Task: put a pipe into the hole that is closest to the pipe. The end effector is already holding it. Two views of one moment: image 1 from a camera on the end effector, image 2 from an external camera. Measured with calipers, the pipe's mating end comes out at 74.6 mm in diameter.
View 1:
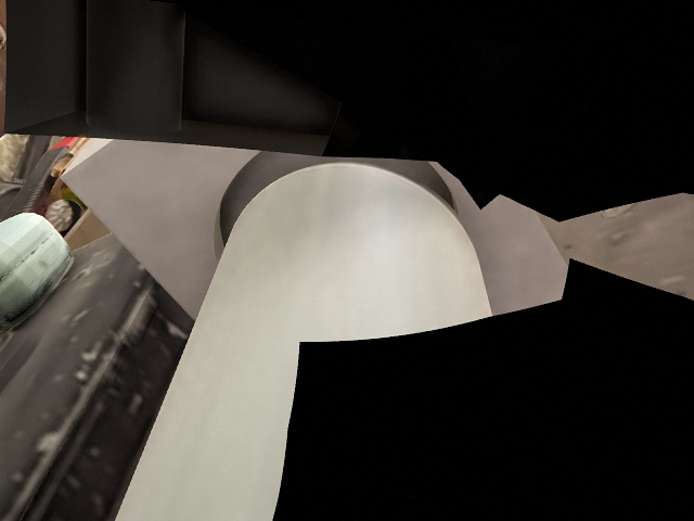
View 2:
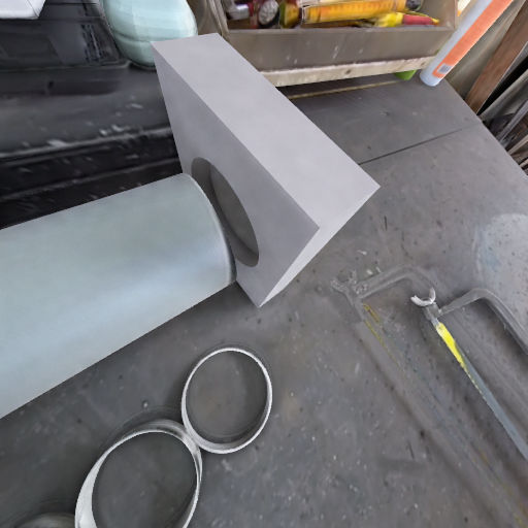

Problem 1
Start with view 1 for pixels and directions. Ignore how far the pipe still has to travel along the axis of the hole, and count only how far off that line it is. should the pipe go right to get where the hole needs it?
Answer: no

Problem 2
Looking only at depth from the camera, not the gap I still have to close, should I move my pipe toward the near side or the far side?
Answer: Toward the near side.

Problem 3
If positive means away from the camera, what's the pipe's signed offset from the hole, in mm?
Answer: +5 mm

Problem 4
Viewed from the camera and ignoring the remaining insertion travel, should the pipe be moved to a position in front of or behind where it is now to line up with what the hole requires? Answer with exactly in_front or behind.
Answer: in_front

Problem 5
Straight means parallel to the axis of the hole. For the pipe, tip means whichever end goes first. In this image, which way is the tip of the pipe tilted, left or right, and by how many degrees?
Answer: Right, 4 degrees

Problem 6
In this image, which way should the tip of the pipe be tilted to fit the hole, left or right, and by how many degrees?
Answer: Left, 4 degrees
